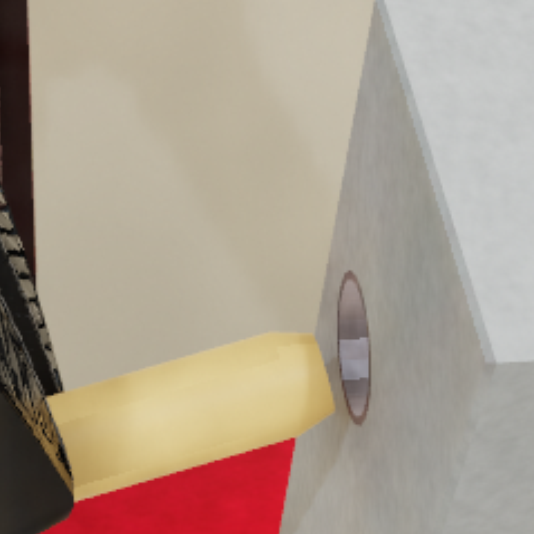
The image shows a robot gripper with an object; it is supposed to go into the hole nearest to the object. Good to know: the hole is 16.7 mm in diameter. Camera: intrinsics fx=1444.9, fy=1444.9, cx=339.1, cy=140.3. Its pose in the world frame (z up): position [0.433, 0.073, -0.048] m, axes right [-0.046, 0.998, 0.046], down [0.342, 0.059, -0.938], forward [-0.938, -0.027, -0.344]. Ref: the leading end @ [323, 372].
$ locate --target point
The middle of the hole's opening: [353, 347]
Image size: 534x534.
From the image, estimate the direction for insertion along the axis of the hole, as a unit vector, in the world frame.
[-0.25, 0.97, 0.00]

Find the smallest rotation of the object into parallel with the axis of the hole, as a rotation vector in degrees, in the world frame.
[-14, -4, 0]

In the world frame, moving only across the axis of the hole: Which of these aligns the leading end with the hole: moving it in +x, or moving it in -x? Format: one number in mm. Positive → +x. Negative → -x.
-0.4

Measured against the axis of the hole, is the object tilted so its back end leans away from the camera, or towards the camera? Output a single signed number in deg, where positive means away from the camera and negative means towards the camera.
+7

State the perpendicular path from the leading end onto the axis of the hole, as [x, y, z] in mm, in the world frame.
[-0.4, -0.1, 2.9]

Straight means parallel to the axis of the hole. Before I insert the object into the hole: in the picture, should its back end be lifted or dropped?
Lifted

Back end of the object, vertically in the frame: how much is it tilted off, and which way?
12°, down
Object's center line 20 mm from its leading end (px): [165, 418]
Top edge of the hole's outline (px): [349, 279]
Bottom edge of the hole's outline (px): [357, 417]
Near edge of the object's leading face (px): [327, 373]
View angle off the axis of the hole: 78°
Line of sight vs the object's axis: 86°
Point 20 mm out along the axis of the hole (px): [191, 357]
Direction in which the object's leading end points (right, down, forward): [0.96, -0.26, 0.13]
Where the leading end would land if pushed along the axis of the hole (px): [352, 370]
